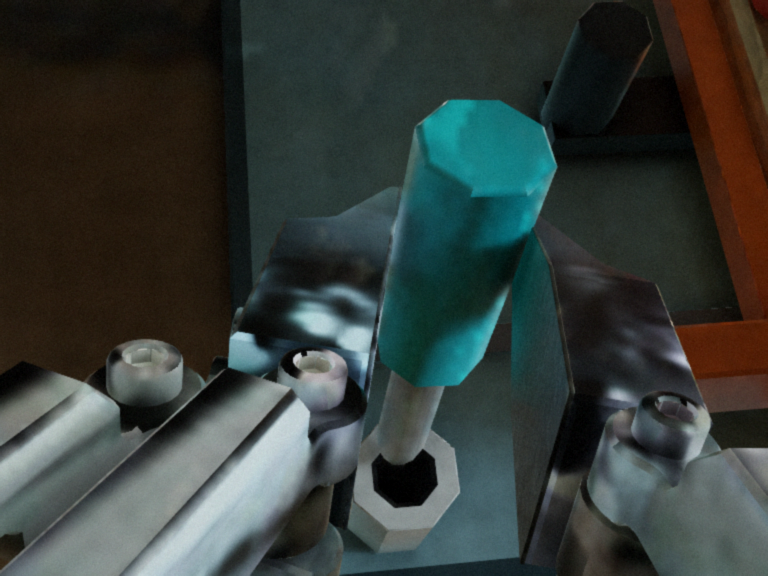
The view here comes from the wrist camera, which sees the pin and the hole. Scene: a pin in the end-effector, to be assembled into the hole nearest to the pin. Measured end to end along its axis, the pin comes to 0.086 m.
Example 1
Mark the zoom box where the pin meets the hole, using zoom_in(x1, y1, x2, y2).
zoom_in(270, 330, 480, 540)
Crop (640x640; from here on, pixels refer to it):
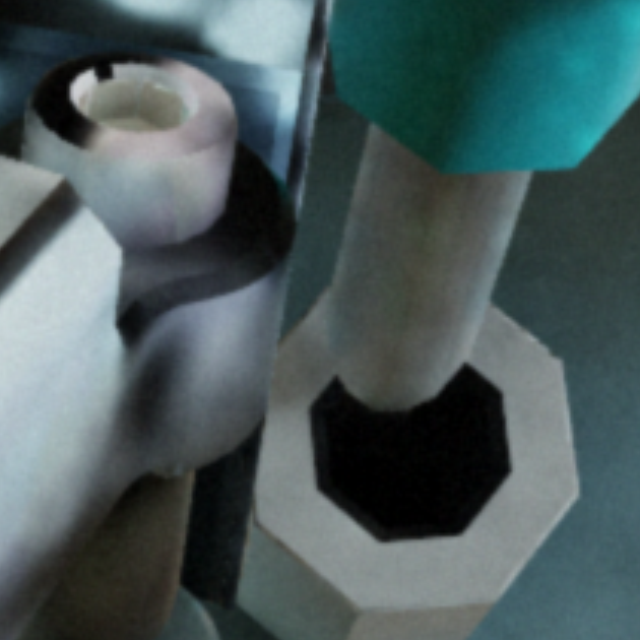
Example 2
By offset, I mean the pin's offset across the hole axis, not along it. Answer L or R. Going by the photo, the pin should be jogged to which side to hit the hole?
R
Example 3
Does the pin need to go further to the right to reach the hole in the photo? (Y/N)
Y
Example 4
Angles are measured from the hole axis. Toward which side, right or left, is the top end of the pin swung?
right
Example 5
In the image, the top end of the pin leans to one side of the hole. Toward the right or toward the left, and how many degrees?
Toward the right, 3°
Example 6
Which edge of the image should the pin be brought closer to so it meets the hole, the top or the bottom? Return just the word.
bottom
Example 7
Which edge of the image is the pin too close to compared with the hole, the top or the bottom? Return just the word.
top
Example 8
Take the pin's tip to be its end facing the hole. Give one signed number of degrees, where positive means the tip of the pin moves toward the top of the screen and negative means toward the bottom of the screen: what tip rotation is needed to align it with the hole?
13
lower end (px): (384,376)
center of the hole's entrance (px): (410,439)
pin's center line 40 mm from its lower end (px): (481,45)
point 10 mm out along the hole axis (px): (424,407)
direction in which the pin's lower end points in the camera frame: [-0.12, 0.60, 0.79]
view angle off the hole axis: 13°
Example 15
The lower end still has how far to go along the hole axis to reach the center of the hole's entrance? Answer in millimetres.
Hard to tell when looking along the axis: probably 0 to 15 mm. A look from the side would settle it.
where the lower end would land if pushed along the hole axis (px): (379,390)
